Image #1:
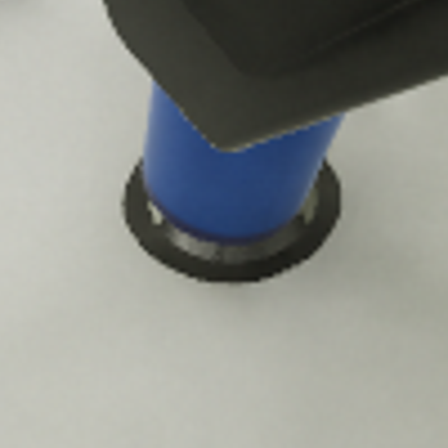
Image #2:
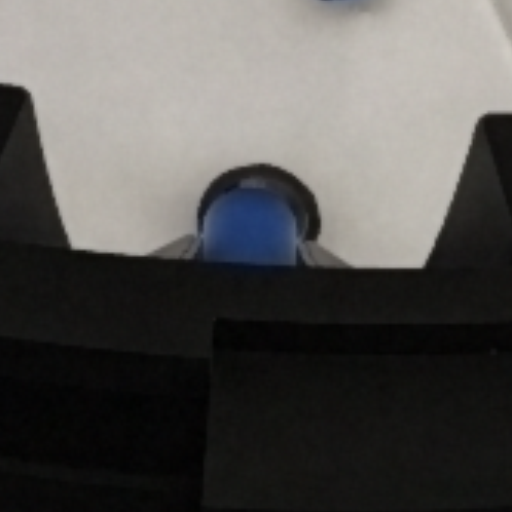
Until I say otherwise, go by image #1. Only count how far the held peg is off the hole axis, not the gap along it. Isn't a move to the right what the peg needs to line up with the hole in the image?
Yes
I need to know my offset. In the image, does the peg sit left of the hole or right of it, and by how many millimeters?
Left of it, 1 mm
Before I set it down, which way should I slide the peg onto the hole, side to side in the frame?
Right
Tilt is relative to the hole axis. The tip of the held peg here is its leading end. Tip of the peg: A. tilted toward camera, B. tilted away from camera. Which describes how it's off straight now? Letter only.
B
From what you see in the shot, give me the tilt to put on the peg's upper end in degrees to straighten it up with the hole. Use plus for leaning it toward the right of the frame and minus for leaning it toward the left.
-10°
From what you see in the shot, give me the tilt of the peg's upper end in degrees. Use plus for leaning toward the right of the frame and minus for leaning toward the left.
10°
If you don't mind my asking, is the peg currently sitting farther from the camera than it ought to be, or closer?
closer
